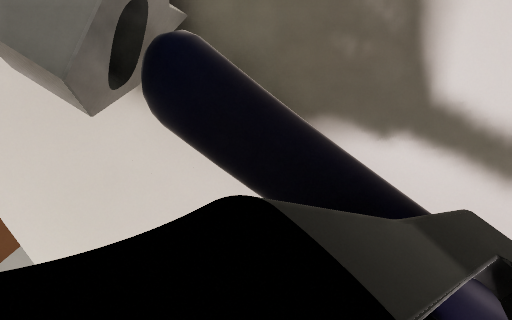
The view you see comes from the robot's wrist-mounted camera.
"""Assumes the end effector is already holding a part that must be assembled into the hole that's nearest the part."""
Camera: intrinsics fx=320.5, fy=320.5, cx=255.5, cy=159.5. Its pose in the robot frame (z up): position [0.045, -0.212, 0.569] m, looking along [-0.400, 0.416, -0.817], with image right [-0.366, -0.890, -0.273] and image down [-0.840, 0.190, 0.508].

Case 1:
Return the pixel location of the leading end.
(151, 63)
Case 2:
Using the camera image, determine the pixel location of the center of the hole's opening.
(128, 47)
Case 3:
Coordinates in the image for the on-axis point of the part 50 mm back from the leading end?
(308, 178)
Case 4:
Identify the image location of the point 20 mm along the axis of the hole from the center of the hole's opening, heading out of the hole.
(194, 89)
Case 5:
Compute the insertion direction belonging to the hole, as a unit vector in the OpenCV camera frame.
[-0.84, -0.53, -0.05]
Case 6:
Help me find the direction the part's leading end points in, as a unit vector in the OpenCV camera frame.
[-0.77, -0.58, 0.24]
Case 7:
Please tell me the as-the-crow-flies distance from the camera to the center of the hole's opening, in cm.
9.3 cm
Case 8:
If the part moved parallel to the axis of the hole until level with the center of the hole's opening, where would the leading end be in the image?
(128, 48)
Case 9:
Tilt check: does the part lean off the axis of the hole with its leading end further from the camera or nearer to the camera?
further
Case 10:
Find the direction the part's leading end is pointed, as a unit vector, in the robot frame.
[0.68, 0.68, -0.28]
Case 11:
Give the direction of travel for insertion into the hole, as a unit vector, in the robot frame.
[0.78, 0.63, 0.00]
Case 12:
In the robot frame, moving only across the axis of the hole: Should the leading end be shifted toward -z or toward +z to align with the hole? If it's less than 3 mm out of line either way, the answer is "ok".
ok
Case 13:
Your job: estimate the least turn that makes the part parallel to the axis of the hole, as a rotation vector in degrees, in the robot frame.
[10, -13, -6]
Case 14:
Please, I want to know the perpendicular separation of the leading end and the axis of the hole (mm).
0.4 mm
